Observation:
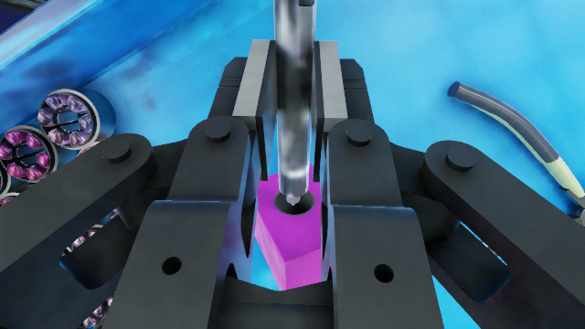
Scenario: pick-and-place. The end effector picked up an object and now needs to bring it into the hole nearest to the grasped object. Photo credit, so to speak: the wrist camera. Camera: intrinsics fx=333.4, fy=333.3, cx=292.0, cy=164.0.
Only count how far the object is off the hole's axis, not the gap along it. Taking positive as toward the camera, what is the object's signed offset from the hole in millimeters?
+7.8 mm
